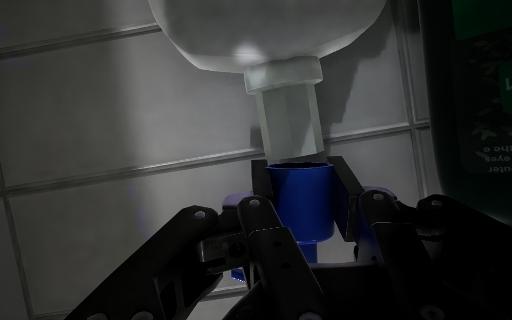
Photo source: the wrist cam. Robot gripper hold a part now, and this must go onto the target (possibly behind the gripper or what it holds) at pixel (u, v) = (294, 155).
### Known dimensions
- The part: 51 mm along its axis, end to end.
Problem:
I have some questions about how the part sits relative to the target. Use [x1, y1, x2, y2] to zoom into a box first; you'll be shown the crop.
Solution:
[210, 100, 360, 250]
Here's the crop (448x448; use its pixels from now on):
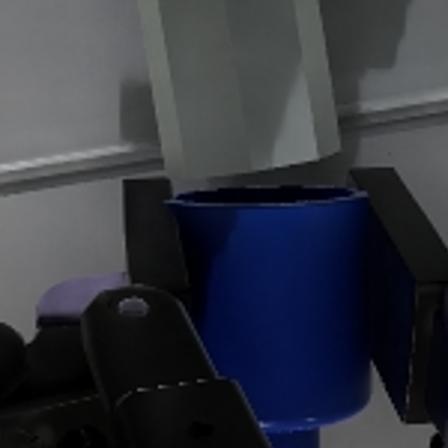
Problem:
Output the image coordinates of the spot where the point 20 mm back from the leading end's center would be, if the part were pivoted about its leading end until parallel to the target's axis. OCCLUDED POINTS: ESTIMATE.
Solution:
[285, 328]
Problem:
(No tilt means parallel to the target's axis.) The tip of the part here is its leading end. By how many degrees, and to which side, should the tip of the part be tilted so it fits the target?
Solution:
7° to the left
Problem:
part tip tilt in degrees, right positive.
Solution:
7
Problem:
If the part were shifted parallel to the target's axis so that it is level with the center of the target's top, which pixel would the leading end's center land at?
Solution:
[259, 162]
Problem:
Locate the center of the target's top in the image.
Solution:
[253, 164]
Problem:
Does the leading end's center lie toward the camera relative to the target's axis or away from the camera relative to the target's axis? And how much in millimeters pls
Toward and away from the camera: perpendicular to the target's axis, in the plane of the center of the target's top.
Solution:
Can't tell exactly from this view: somewhere between 18.0 mm toward and 5.0 mm away. A closer look or another angle would help.
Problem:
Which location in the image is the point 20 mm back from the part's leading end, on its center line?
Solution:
[268, 329]
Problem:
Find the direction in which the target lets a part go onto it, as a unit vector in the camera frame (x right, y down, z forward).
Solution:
[-0.16, -0.98, -0.07]
